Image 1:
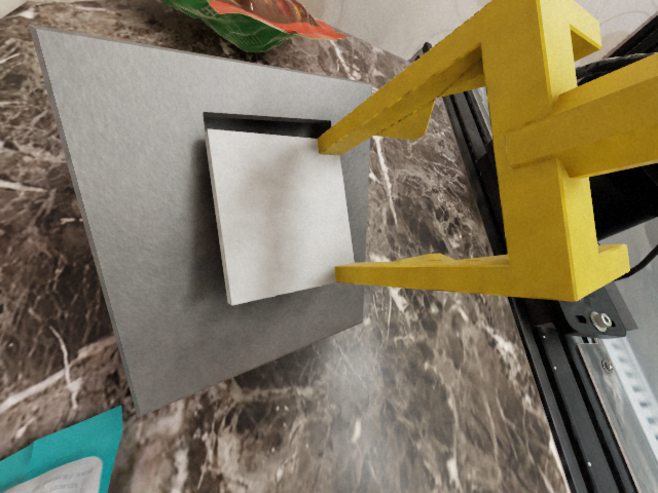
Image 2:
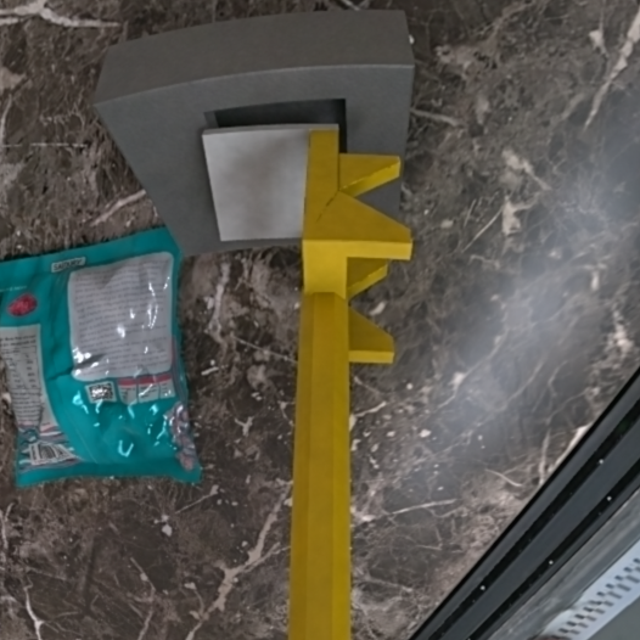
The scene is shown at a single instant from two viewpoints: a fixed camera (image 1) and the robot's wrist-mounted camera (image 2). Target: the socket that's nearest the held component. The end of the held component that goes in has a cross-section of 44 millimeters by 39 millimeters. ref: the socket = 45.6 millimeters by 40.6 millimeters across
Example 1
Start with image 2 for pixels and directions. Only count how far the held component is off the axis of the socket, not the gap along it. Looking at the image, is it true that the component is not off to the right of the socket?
Yes

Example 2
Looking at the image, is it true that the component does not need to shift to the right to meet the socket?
No

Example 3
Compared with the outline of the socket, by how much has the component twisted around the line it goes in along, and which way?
Clockwise, 3°.

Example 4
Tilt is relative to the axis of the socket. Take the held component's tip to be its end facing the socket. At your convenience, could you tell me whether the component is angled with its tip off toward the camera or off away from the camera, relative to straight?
Away

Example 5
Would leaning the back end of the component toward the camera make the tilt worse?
Yes

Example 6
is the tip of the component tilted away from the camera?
yes

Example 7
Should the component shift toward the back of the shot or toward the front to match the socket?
Toward the front

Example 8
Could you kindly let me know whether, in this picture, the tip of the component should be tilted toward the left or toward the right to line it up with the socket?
The tip should be tilted toward the left.

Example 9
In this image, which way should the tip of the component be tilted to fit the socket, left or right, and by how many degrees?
Left, 3 degrees
